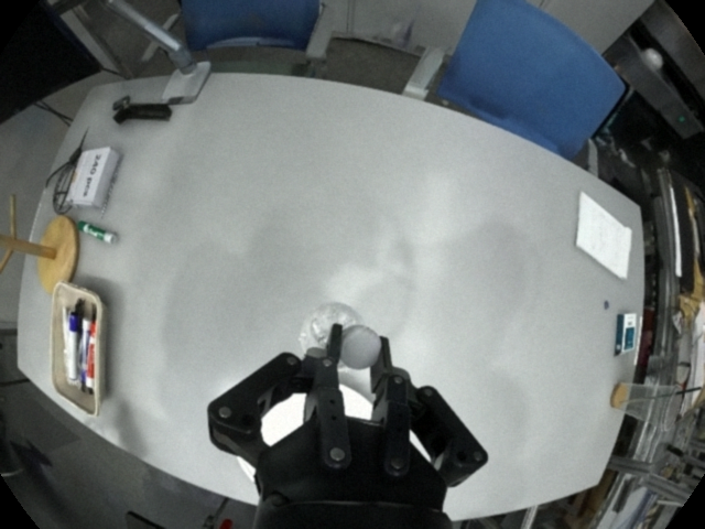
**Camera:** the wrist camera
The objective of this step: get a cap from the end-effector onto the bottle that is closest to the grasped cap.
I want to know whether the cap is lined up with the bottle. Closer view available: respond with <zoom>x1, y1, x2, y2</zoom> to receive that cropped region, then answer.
<zoom>300, 270, 430, 400</zoom>
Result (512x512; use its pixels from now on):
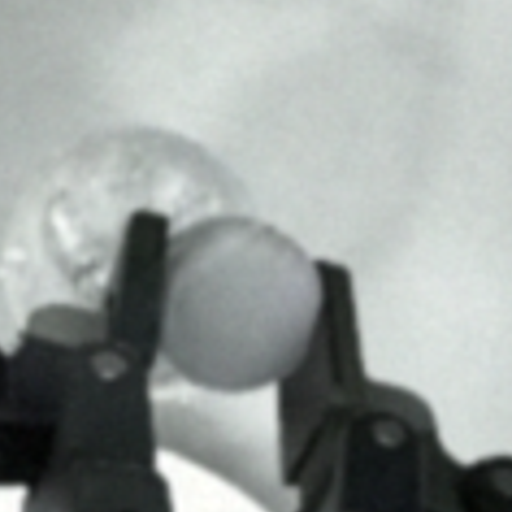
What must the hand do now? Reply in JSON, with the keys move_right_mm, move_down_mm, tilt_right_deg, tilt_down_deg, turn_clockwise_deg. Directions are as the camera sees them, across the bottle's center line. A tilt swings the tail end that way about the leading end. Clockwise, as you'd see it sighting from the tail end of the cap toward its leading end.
{"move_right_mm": -14.9, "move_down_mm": 2.0, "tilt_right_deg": -4, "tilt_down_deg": 0, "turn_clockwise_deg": 0}
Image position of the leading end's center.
(226, 297)
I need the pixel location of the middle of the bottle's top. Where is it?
(139, 302)
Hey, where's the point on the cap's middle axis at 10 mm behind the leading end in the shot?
(235, 306)
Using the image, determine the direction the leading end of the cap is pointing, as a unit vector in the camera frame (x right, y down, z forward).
[-0.13, 0.12, 0.98]
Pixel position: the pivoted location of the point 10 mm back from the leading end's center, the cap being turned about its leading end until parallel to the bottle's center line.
(231, 306)
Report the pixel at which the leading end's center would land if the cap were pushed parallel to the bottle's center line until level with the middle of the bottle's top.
(222, 291)
